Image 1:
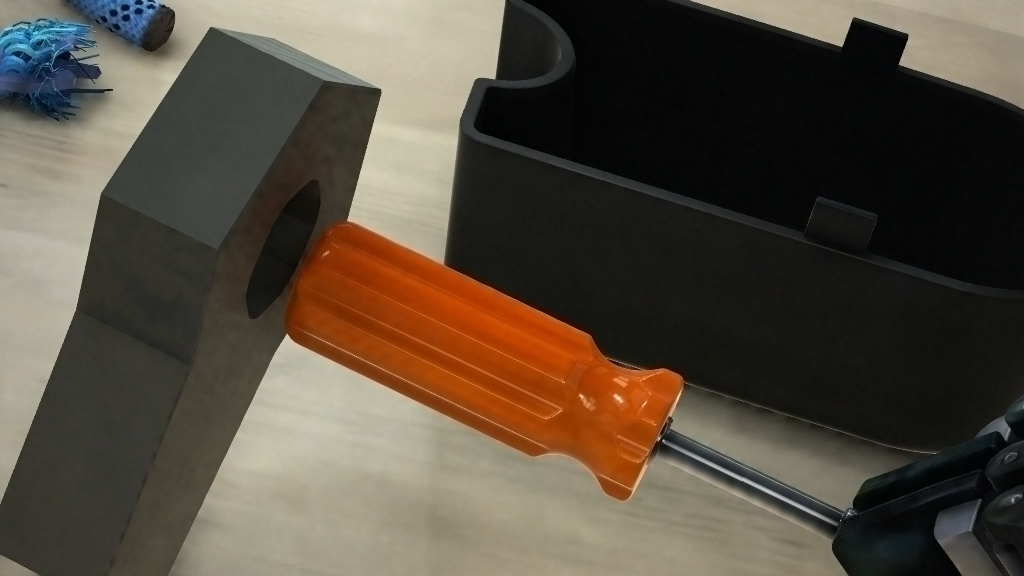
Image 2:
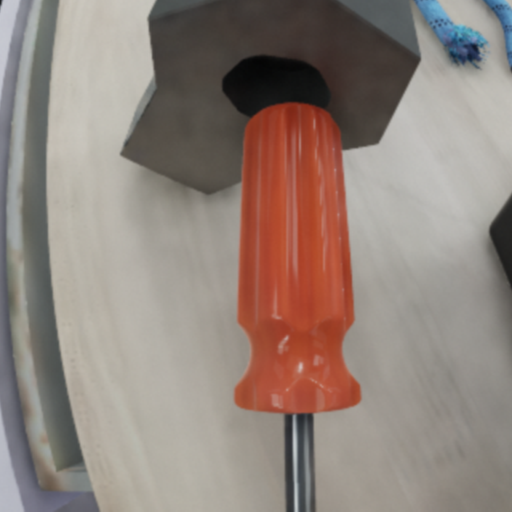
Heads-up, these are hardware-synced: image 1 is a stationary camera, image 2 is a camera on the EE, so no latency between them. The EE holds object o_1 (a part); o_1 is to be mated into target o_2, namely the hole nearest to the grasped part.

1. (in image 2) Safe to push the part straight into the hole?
Not yet. Tilt the part's back end 5 deg left and 4 deg towards the camera, pivoting on its leading end. Move the part 6 mm left and 9 mm towards the camera. Then guide it straight in.
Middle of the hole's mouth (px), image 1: [283, 249]
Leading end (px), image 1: [305, 273]
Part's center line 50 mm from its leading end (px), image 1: [510, 371]
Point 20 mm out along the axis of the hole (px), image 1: [364, 288]
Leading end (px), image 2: [292, 121]
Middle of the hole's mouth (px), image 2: [276, 92]
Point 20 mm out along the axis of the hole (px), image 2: [269, 147]
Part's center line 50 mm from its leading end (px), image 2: [295, 279]
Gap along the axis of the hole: 4 mm
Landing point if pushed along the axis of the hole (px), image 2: [293, 111]
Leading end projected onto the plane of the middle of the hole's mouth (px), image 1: [289, 265]
